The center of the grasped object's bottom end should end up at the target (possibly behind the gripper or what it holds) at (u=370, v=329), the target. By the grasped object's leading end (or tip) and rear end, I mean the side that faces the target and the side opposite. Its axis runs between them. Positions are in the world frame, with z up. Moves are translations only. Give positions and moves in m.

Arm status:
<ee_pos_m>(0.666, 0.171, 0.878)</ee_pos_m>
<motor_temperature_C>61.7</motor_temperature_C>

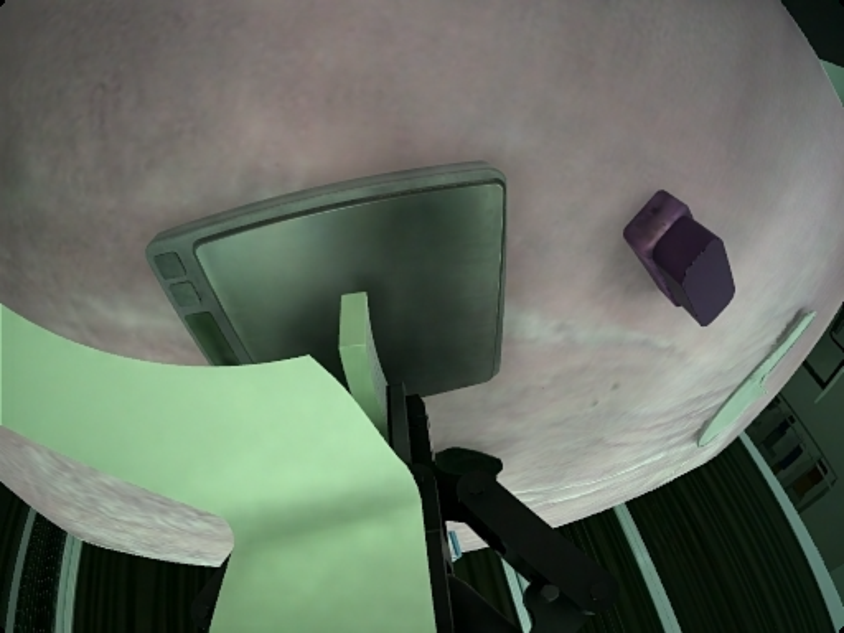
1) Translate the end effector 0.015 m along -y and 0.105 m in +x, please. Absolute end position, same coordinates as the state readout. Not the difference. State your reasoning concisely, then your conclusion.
Now at (0.666, 0.171, 0.878)
Move by (0.105, -0.015, 0.000)
x: 0.666 + 0.105 = 0.771
y: 0.171 - 0.015 = 0.156
z: 0.878 + 0.000 = 0.878
So: (0.771, 0.156, 0.878)

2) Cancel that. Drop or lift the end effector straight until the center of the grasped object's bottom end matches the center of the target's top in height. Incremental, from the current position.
(0.000, 0.000, -0.010)
